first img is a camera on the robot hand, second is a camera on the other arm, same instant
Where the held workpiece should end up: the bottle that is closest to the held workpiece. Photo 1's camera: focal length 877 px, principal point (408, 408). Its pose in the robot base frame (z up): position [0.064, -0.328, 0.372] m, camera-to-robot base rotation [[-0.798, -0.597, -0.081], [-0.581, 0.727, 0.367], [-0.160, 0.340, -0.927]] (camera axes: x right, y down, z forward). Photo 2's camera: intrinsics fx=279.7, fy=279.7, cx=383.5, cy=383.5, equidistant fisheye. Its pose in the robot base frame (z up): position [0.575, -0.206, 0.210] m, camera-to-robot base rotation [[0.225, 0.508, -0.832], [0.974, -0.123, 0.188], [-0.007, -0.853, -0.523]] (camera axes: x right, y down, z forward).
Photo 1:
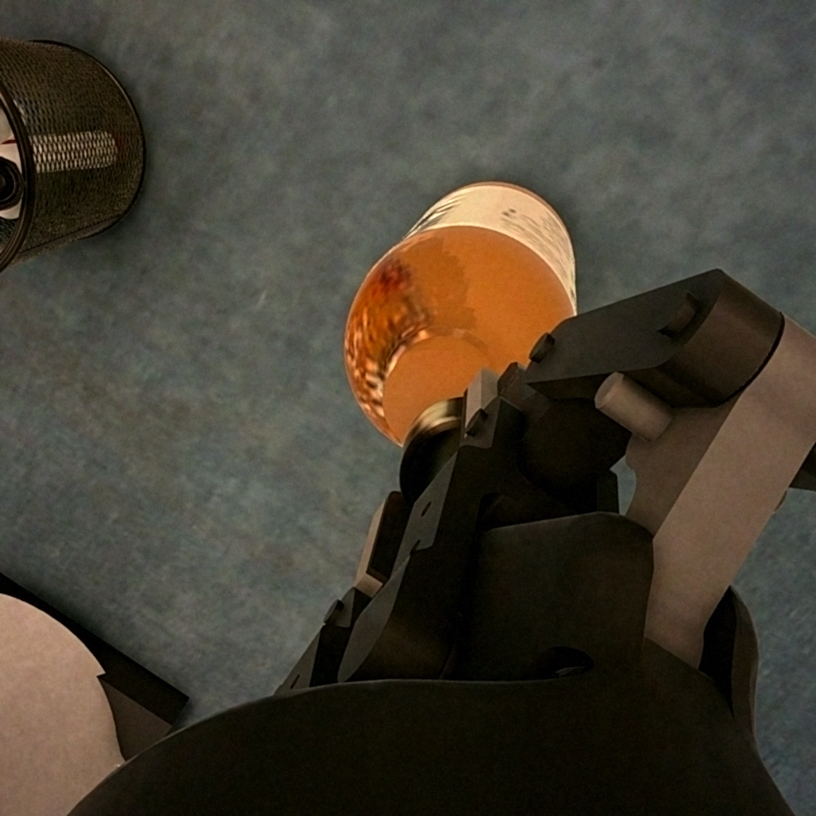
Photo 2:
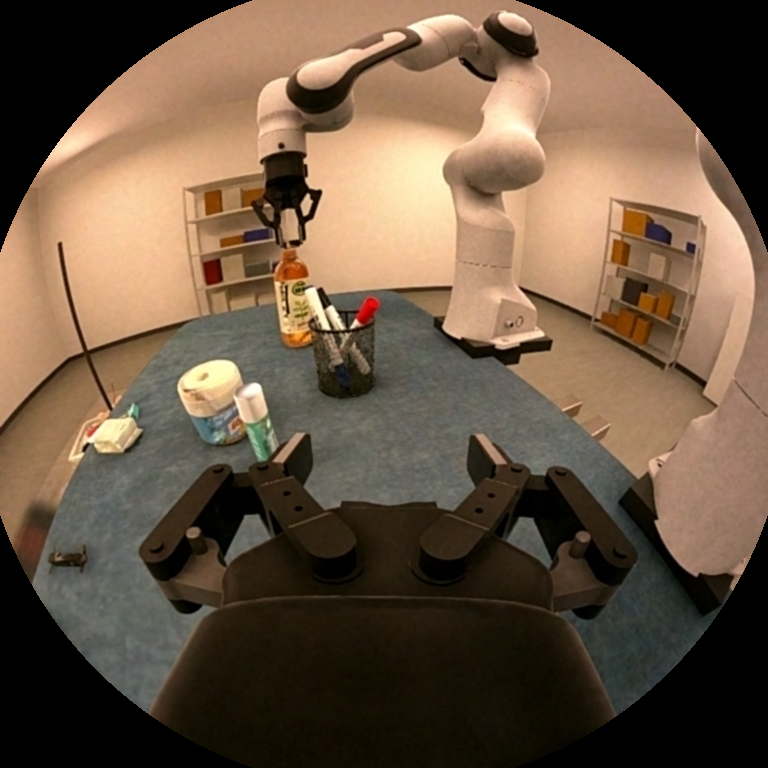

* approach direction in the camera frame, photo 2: [0.01, 0.85, 0.52]

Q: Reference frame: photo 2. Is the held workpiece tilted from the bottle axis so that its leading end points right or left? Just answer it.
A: right

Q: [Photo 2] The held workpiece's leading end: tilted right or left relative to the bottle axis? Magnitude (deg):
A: right, 4°
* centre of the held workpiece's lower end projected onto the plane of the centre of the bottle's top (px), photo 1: (467, 452)
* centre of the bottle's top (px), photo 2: (289, 250)
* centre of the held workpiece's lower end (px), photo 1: (466, 456)
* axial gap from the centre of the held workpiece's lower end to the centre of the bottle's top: 2.4 mm
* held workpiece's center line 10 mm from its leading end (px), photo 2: (291, 243)
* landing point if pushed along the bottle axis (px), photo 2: (292, 249)

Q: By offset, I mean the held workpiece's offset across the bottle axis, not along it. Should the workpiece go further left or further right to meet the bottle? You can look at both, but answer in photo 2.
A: left

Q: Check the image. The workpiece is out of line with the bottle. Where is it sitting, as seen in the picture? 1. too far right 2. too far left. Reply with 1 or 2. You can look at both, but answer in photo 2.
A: 1
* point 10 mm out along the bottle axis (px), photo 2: (288, 244)
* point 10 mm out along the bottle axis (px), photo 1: (430, 420)
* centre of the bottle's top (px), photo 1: (436, 404)

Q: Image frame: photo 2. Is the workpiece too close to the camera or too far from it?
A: Too far

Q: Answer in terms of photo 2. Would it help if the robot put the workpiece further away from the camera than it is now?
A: No

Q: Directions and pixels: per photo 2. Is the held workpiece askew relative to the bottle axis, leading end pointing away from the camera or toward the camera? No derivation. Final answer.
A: toward

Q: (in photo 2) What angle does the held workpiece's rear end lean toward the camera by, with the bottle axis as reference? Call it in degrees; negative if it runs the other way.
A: -6
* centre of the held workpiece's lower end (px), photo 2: (292, 248)

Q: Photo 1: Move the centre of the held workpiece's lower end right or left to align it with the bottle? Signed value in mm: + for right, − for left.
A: -10.2

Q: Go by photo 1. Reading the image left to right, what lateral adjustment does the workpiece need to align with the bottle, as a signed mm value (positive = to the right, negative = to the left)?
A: -10.2 mm
